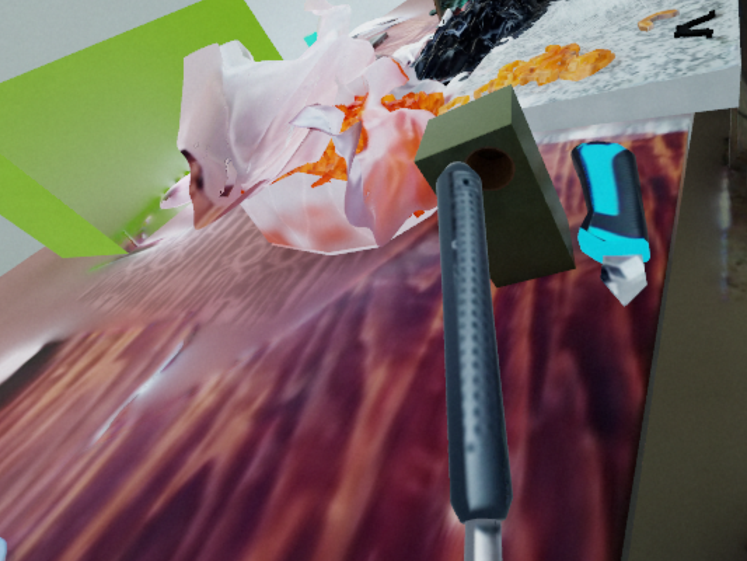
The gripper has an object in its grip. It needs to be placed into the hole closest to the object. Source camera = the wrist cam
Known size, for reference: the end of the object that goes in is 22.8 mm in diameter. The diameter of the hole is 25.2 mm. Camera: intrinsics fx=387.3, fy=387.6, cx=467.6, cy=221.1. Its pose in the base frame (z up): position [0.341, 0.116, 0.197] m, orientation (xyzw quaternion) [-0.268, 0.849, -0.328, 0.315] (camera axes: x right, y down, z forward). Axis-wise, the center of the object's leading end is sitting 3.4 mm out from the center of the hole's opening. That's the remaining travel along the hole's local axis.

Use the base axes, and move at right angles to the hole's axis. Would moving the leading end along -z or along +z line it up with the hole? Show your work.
Move right ≈ 15.8 mm, along [-0.68, -0.57, -0.46]
Move to the far side ≈ -1.9 mm, along [0.35, 0.29, -0.89]
z: 15.8 × -0.46 + -1.9 × -0.89 = -5.6 mm
Answer: -z
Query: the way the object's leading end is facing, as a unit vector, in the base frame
[0.70, -0.71, 0.13]
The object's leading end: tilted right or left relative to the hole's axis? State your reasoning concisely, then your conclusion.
Leading end at (458, 172)
50 mm back along its center line: (460, 245)
If it were straight, that would be at (445, 237)
The difference has a component of 15.4 px right
At about 2.32 px/mm, that's 15.4 / 2.32 = 6.6 mm
Its tail end leans asin(6.6 / 50) = 8° that way, so its leading end points left
Answer: left
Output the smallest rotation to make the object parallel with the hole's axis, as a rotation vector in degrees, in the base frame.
[6, 5, -5]
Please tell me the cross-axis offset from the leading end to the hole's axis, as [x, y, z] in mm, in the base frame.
[-11.4, -9.6, -5.5]
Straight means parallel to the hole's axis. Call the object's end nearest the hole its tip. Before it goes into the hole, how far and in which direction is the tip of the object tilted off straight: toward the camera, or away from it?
5° toward the camera
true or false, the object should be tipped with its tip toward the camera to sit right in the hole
false
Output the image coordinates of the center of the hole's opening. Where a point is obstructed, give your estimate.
(488, 169)
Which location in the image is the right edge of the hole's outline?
(512, 172)
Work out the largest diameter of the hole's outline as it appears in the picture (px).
48
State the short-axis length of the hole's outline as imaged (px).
41
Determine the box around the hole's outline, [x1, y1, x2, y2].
[464, 148, 513, 189]
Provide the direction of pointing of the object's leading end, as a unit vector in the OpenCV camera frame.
[-0.04, -0.72, 0.69]
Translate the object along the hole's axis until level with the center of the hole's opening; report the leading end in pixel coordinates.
(458, 168)
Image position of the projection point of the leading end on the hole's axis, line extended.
(488, 173)
